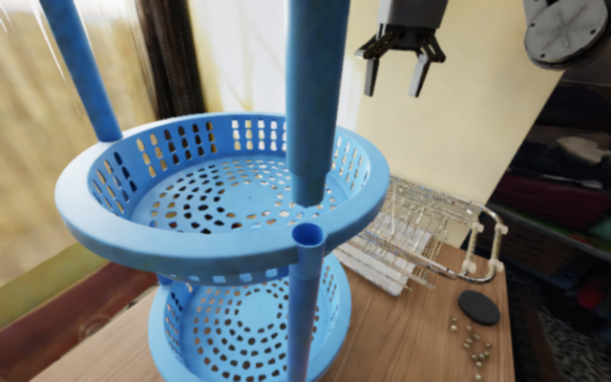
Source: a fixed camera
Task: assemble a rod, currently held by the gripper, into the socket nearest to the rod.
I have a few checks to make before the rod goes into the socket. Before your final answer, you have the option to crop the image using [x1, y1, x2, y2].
[200, 60, 440, 300]
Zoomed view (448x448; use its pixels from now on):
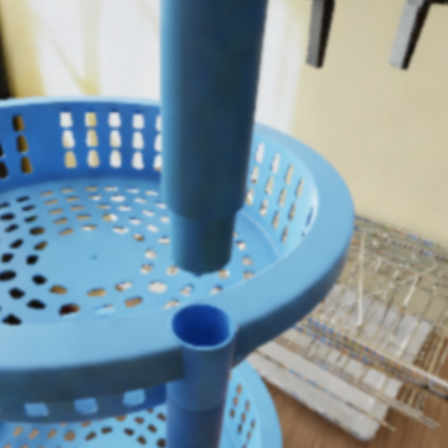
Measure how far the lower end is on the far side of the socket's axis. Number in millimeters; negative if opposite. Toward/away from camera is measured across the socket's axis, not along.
-5.4
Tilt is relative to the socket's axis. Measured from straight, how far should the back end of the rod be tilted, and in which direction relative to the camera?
3.3°, away from the camera
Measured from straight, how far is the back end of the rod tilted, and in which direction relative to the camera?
3.3°, toward the camera
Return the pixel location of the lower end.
(200,255)
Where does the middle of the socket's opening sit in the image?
(202,324)
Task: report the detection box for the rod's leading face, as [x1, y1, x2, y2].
[169, 237, 231, 275]
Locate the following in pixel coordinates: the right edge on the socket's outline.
(232,327)
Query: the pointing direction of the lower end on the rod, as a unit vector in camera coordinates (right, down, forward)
[-0.04, 0.81, 0.59]
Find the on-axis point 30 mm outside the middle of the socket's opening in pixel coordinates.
(208,247)
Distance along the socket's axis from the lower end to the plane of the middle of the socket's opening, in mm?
30.5 mm
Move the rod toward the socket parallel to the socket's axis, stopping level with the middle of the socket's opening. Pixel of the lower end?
(194,335)
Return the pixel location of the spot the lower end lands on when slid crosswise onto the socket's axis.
(208,245)
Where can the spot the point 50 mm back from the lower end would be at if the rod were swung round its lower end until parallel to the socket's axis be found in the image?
(214,64)
